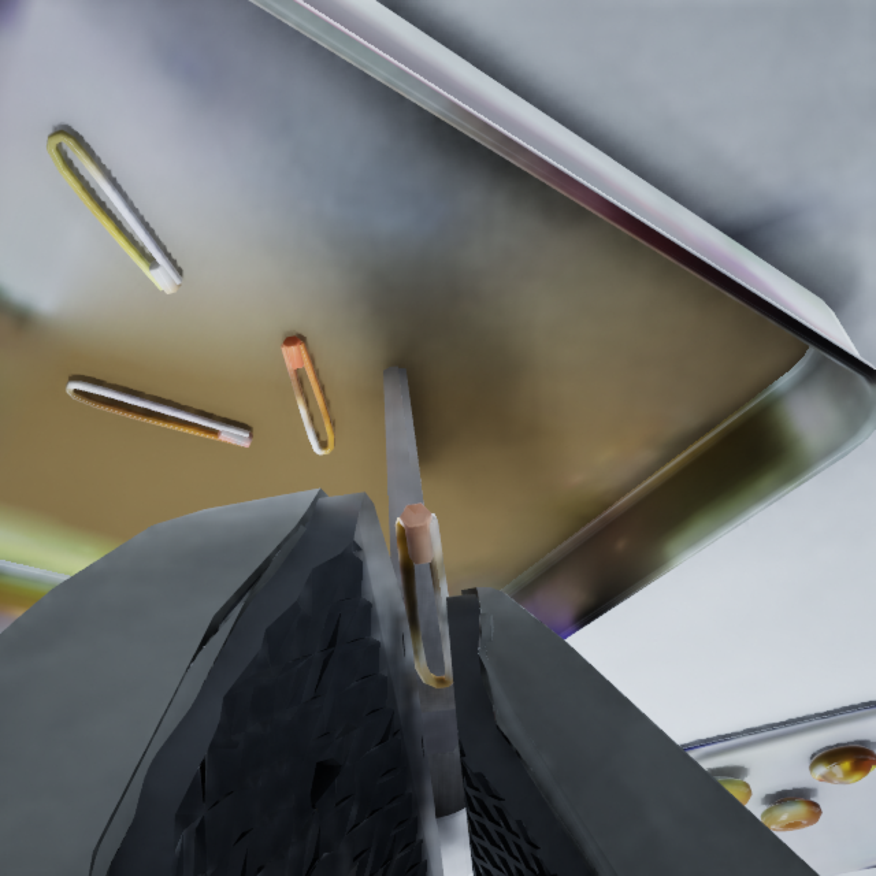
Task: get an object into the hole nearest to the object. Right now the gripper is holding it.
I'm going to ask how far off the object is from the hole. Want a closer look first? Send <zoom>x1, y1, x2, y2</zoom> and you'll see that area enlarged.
<zoom>290, 480, 610, 800</zoom>
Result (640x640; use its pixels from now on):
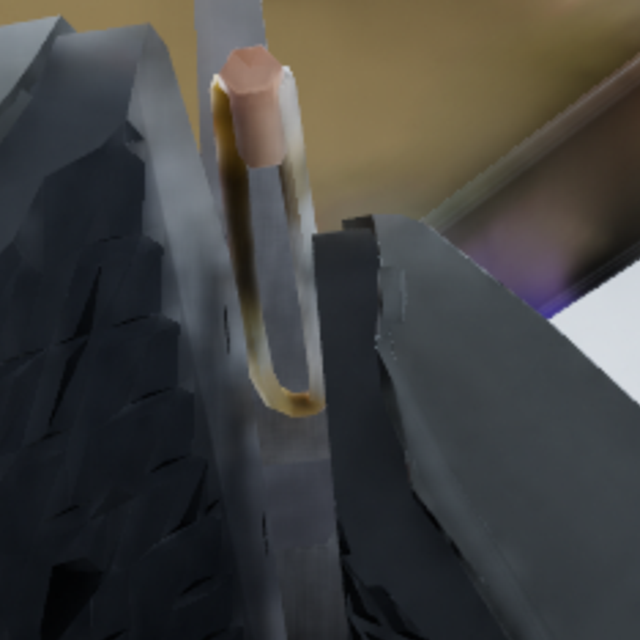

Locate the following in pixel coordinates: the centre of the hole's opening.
x=270, y=506

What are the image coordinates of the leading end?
x=300, y=411

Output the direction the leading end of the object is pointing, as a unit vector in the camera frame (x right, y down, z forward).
[0.06, 0.65, 0.76]

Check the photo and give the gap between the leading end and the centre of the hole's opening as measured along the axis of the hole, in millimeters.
1.1

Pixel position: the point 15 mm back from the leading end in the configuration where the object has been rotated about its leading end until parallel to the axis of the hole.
x=282, y=261

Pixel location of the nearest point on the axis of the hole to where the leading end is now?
x=268, y=498

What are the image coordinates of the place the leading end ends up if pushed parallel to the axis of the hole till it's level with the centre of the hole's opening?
x=301, y=420

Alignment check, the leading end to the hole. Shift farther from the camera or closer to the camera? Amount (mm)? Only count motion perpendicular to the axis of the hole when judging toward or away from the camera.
4.1 mm closer

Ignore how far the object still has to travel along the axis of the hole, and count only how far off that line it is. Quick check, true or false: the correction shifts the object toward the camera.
True

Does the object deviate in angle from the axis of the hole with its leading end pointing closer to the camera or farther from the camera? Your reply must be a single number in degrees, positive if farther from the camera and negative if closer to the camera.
0

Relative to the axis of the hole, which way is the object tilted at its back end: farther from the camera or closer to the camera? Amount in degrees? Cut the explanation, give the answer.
0°
